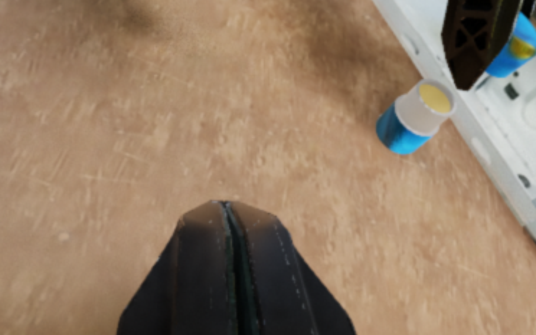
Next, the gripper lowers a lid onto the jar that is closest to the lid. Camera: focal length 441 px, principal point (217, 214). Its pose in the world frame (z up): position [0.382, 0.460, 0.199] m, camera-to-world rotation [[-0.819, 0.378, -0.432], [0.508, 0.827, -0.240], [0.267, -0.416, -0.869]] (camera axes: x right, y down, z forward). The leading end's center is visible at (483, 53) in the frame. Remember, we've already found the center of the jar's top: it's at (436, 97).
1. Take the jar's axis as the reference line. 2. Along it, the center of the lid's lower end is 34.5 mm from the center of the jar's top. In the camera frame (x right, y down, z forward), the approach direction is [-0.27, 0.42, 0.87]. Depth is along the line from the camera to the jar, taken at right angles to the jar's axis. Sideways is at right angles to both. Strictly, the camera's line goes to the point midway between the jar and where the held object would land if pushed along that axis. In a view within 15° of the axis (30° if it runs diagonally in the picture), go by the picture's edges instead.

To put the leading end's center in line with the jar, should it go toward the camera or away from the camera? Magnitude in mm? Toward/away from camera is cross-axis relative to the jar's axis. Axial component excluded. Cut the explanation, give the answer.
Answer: Toward, 0.6 mm
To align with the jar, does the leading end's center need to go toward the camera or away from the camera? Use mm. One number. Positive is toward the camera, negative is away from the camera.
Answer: 0.6
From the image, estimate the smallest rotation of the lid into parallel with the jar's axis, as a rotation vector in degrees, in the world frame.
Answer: [3, 8, 0]
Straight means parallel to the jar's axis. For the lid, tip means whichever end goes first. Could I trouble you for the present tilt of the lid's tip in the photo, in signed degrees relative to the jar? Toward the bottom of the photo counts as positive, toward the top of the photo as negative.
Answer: -5°
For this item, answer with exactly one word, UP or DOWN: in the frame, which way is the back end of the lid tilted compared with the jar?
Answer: DOWN
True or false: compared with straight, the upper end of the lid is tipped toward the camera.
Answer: False
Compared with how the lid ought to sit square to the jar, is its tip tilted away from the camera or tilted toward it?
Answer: Toward it
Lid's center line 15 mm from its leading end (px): (511, 31)
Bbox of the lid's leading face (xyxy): [459, 28, 507, 79]
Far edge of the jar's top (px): (447, 87)
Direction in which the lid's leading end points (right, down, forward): [-0.40, 0.42, 0.81]
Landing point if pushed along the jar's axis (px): (436, 96)
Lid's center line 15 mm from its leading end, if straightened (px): (508, 30)
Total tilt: 9 degrees
